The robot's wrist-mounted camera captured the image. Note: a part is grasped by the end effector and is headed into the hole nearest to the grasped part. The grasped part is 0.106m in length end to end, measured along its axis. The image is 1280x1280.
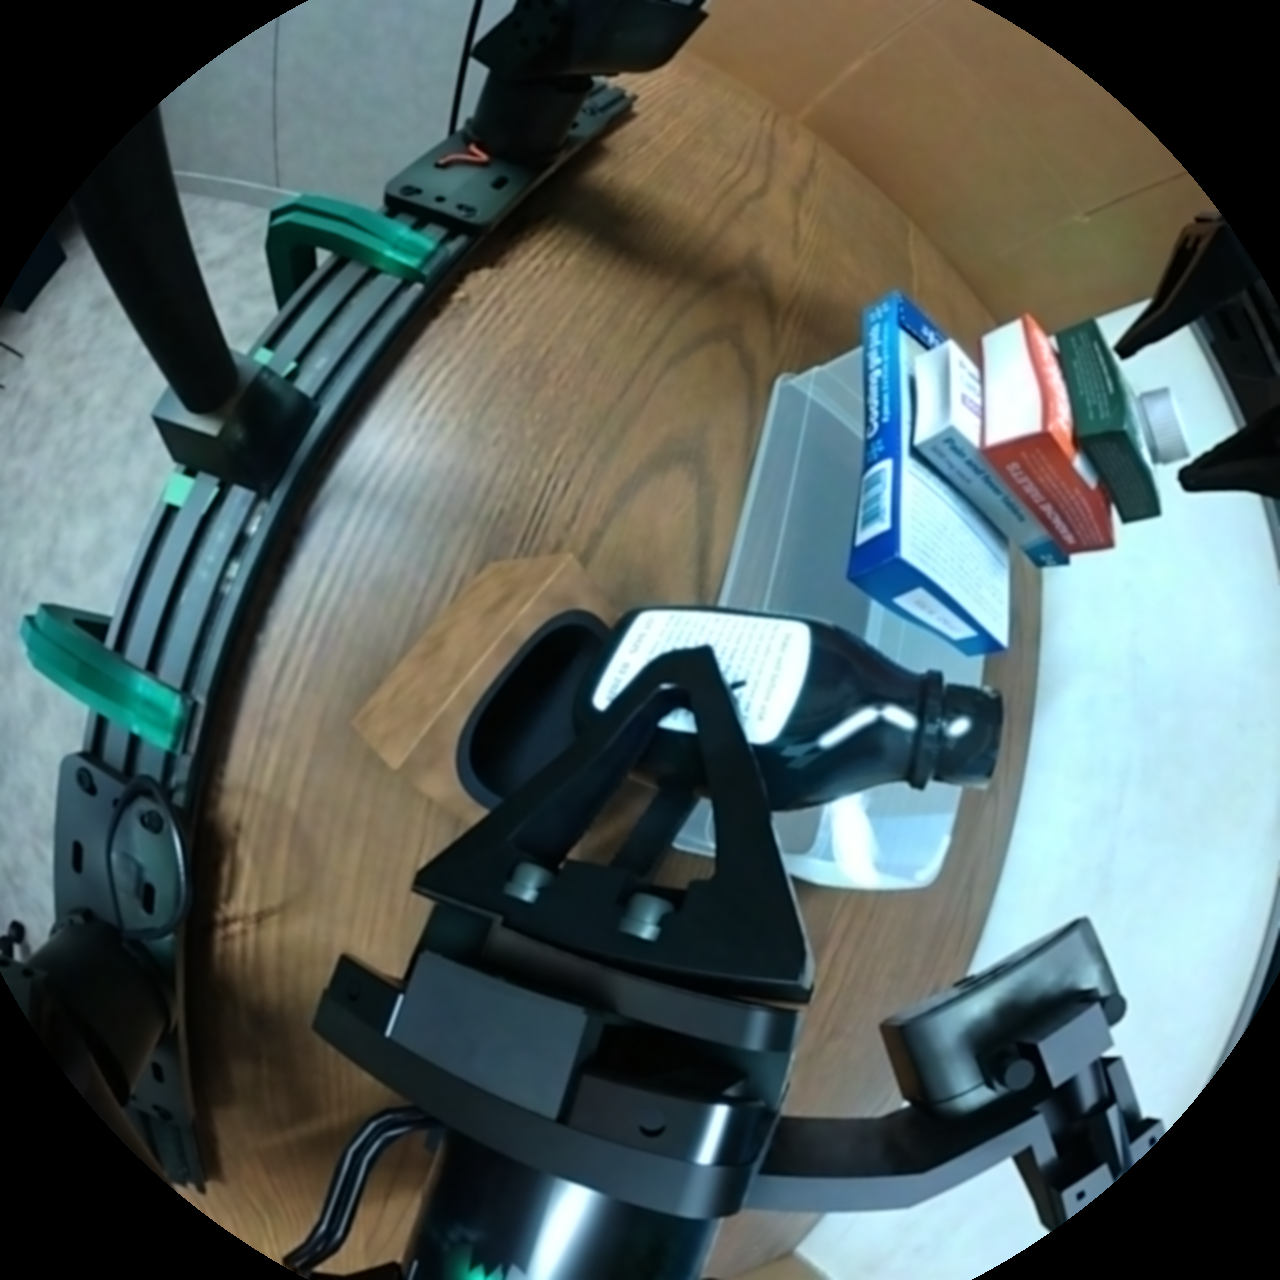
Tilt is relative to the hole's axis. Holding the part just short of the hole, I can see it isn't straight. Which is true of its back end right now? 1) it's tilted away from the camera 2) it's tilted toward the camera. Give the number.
1
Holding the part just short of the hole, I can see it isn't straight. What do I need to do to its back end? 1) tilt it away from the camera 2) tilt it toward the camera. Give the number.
2
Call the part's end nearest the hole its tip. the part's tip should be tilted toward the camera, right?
no
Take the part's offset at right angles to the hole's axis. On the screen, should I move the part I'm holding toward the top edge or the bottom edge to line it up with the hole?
bottom
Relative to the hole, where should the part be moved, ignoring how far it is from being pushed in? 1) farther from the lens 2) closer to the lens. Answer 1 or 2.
2
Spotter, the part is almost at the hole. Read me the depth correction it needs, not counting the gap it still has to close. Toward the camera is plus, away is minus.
+15.5 mm
